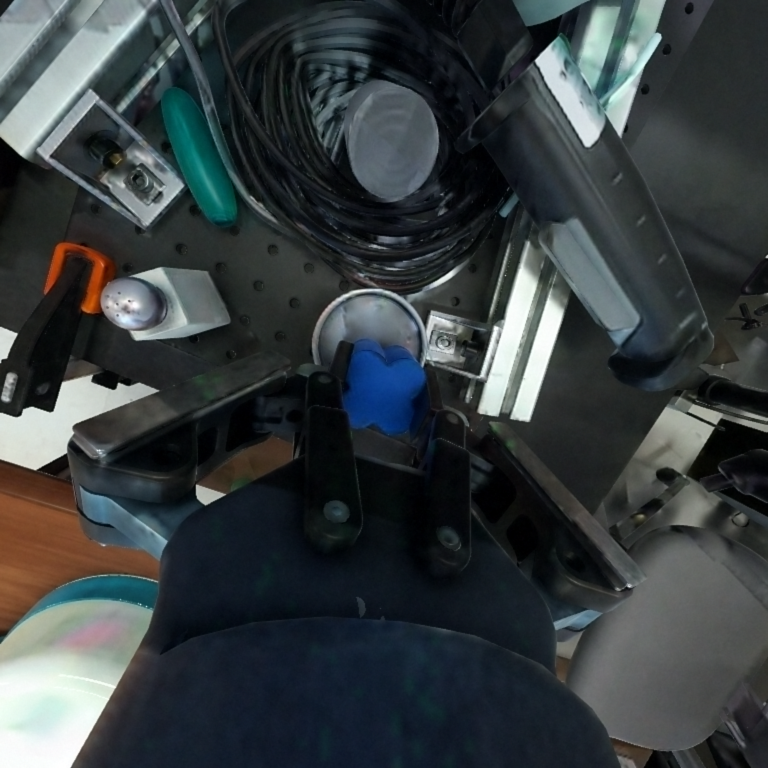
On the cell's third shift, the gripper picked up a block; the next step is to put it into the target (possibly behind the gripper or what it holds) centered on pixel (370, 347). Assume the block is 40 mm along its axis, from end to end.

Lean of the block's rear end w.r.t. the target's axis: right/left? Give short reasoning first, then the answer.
Leading end at (377, 373)
30 mm back along its center line: (379, 388)
If it were straight, that would be at (383, 387)
The difference has a component of 3.2 px left
At about 2.09 px/mm, that's 3.2 / 2.09 = 1.5 mm
Its rear end leans asin(1.5 / 30) = 3° that way, so its leading end points right
Answer: left
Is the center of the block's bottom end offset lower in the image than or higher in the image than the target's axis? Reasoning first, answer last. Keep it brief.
Leading end at (377, 373), target at (370, 347)
Gap along the axis ≈ 2.1 mm
Pushed straight in, it lands at (376, 373)
Its miss has a component of 25.5 px down in the image
Scale that way ≈ 1.75 px/mm
Offset = 25.5 / 1.75 = 14.6 mm
Answer: lower
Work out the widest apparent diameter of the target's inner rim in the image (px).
104 px
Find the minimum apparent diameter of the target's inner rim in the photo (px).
102 px
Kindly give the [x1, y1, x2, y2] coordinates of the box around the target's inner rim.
[318, 294, 421, 397]
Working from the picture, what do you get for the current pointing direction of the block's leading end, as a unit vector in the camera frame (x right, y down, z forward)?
[-0.06, -0.26, 0.96]
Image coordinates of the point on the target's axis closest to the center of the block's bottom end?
(371, 348)
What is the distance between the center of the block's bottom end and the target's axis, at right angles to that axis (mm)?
14.9 mm
